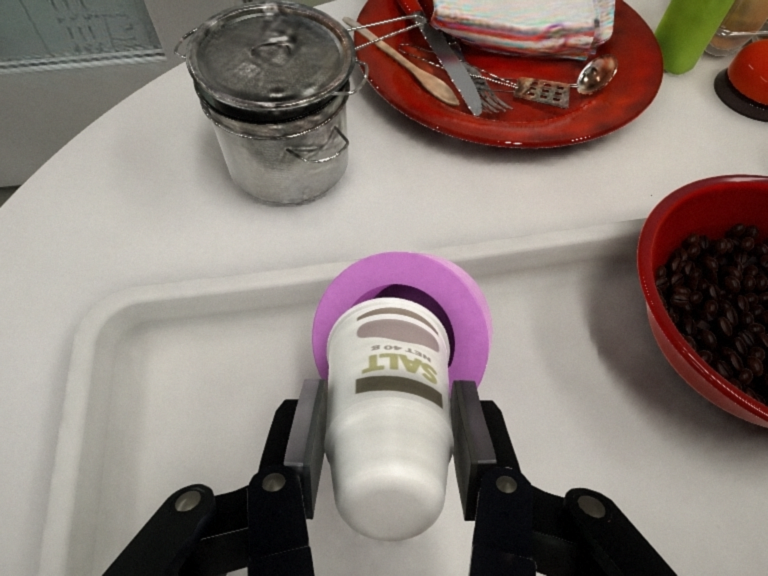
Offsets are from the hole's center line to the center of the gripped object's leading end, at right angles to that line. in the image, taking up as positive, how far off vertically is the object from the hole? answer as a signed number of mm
-0.9 mm
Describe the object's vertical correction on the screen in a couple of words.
Move it up
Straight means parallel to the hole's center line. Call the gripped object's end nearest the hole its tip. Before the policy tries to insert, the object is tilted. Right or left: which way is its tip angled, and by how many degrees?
Left, 12.8 degrees
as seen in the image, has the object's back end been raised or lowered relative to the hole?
it's been lowered.
